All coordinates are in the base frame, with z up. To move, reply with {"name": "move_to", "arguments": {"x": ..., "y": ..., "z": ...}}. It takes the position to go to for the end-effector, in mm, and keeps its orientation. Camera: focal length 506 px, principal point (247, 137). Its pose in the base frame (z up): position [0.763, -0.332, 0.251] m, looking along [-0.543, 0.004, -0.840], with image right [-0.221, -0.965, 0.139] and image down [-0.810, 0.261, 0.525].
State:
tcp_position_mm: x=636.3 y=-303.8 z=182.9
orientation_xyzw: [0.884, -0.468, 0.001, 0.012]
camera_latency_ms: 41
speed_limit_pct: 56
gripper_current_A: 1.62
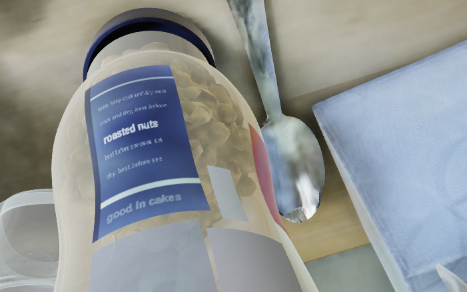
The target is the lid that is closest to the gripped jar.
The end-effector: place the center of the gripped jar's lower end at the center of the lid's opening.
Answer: {"name": "move_to", "arguments": {"x": 636.1, "y": -303.8, "z": 175.9}}
